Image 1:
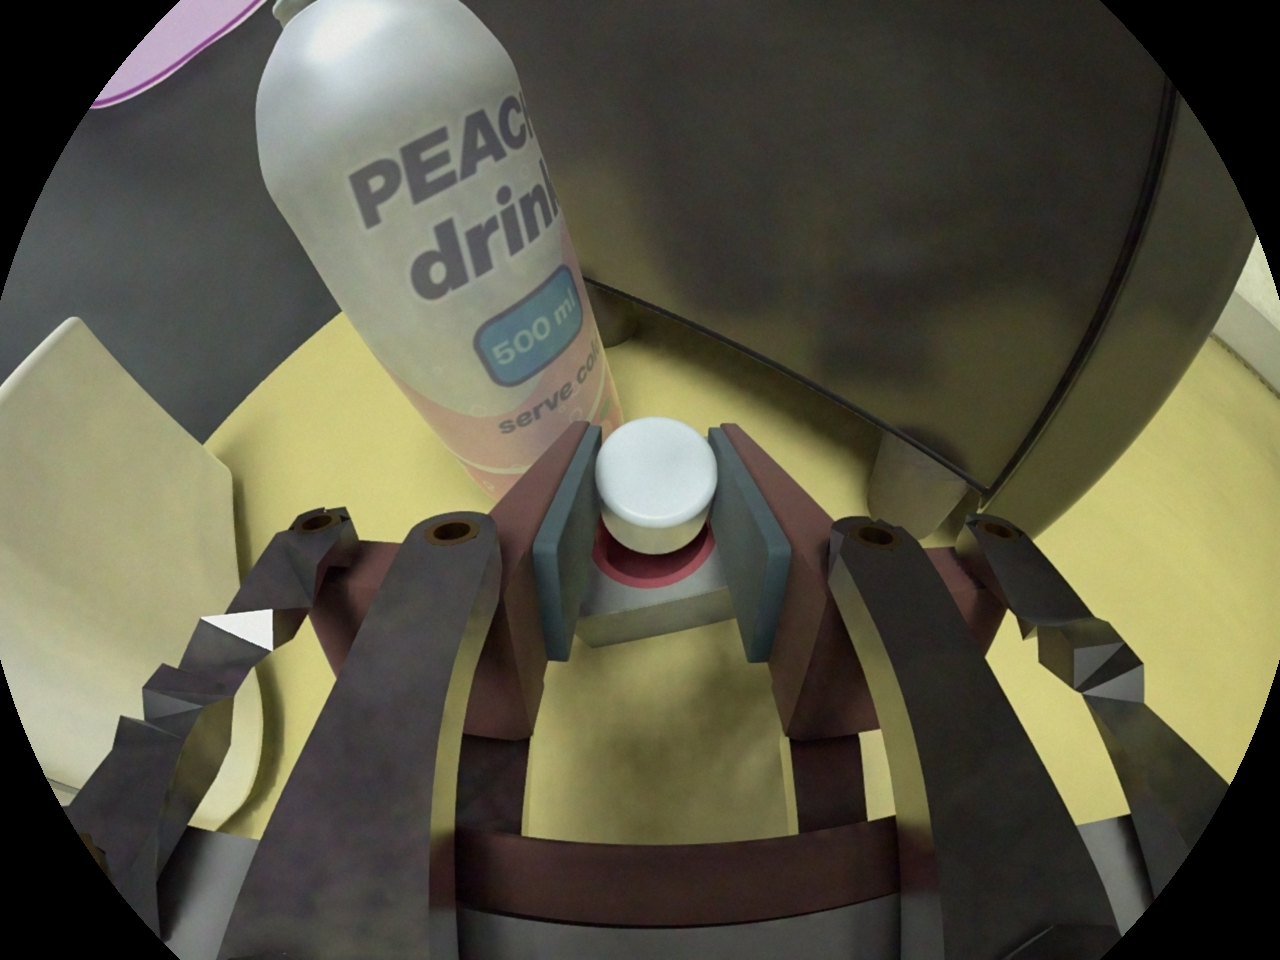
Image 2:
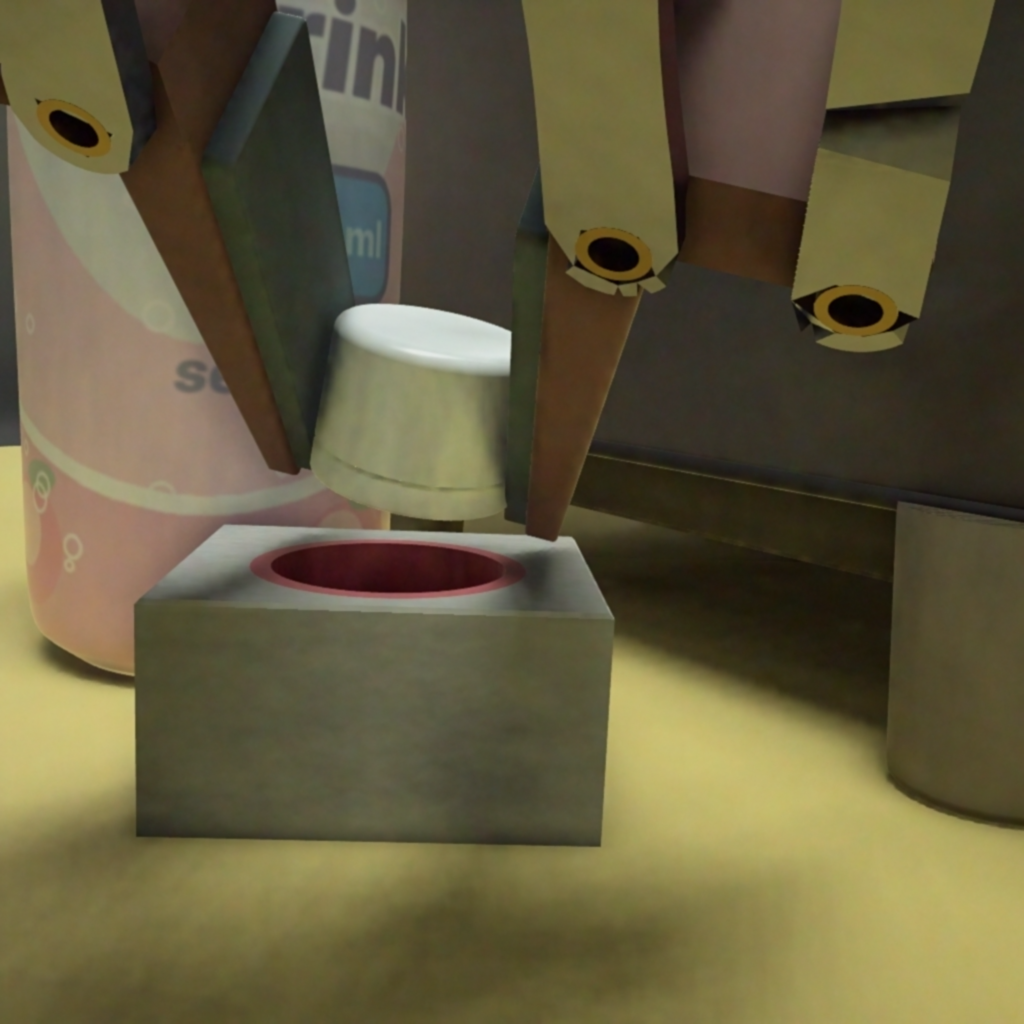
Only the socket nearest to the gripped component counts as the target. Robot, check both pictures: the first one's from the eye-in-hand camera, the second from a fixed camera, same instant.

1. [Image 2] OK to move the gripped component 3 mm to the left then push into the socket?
No. Swing the gripped component's rear end 8° to the left and 12° further from the camera, pivoting on its leading end. Then make that move, and slide it straight in.
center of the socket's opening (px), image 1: (651, 525)
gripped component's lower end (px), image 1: (654, 502)
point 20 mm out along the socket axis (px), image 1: (636, 484)
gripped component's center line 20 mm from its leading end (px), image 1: (656, 466)
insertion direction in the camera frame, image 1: [0.19, 0.56, 0.81]
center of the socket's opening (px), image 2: (389, 565)
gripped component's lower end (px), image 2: (411, 479)
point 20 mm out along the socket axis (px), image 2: (393, 413)
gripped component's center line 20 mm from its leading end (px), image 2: (439, 330)
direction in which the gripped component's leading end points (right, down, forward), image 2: [-0.20, 0.91, 0.35]
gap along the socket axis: 12 mm
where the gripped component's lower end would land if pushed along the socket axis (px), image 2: (409, 567)
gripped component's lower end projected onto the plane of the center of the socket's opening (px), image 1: (661, 524)
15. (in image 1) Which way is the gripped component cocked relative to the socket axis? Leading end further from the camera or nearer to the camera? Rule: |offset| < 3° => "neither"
further
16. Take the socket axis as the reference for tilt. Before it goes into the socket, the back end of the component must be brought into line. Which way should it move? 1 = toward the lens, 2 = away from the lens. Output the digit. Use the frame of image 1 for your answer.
2
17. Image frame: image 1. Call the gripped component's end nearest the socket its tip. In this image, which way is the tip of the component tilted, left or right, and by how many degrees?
Left, 7 degrees
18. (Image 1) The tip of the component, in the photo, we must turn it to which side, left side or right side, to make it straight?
right
